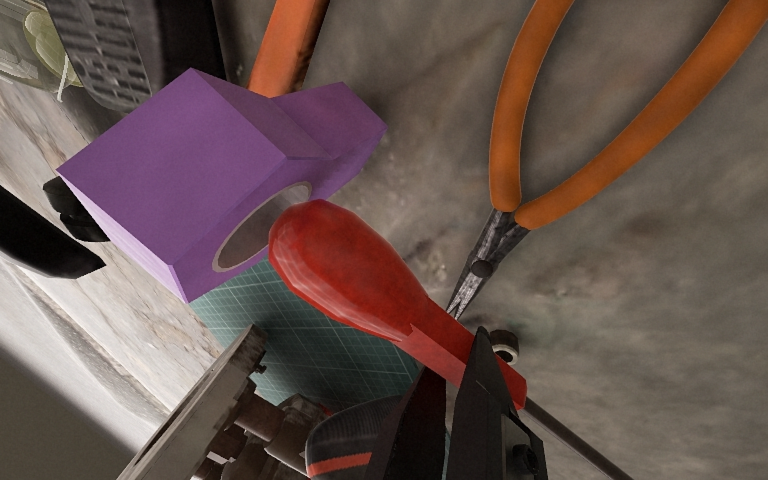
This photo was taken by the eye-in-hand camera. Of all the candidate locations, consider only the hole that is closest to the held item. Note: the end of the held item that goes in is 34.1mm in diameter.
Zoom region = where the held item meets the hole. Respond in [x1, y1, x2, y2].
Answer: [80, 50, 470, 440]
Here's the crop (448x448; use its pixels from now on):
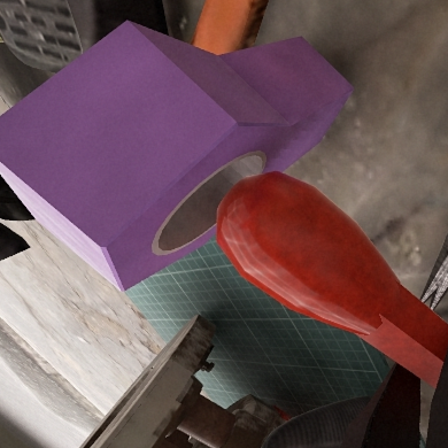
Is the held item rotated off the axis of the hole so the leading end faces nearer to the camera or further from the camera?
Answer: nearer
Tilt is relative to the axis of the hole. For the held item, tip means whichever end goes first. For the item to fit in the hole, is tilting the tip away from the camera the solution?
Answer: Yes
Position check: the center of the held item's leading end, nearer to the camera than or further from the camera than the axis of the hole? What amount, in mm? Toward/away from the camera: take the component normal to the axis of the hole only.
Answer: 2.7 mm nearer
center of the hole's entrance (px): [216, 203]
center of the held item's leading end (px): [233, 194]
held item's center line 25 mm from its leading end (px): [298, 244]
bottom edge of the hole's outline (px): [165, 250]
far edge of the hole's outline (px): [228, 212]
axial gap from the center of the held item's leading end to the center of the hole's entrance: 2.3 mm
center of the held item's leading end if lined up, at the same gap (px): [221, 208]
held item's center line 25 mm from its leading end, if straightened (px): [294, 249]
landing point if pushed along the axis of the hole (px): [227, 189]
